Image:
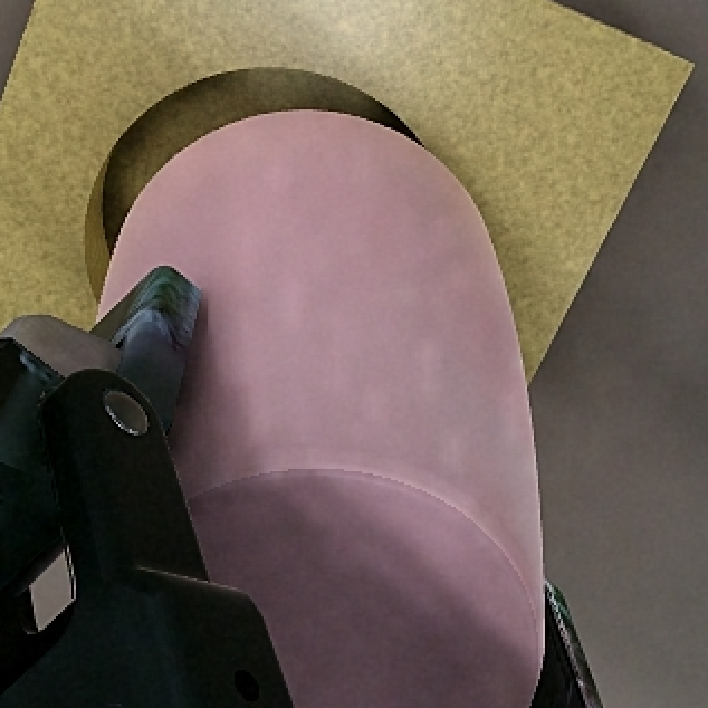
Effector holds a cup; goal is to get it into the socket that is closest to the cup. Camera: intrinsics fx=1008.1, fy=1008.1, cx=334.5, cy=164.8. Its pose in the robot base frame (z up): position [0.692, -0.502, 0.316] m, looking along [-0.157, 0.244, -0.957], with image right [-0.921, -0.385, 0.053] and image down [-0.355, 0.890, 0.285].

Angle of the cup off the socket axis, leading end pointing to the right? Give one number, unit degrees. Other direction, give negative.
1
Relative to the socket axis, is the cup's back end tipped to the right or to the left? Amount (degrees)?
Left, 1 degree
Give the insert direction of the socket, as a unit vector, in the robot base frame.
[0.00, 0.00, -1.00]
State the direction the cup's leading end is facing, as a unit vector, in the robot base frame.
[-0.02, 0.00, -1.00]
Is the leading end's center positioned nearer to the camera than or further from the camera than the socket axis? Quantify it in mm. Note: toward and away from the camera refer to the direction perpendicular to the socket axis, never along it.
Further, 4 mm
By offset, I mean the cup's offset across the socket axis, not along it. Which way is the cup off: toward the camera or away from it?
Away from the camera, 4 mm.
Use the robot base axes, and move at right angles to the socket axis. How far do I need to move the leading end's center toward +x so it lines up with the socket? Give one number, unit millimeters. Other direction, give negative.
8
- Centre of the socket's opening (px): (270, 248)
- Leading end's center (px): (304, 296)
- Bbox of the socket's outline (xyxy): [84, 68, 451, 411]
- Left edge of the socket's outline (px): (84, 252)
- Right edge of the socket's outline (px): (452, 244)
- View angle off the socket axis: 21 degrees
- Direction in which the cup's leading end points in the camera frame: [-0.04, -0.28, 0.96]
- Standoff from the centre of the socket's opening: 18 mm
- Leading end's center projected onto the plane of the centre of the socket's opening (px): (303, 264)
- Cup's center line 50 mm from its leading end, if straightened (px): (312, 421)
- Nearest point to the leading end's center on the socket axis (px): (269, 279)
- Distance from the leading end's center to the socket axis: 8 mm
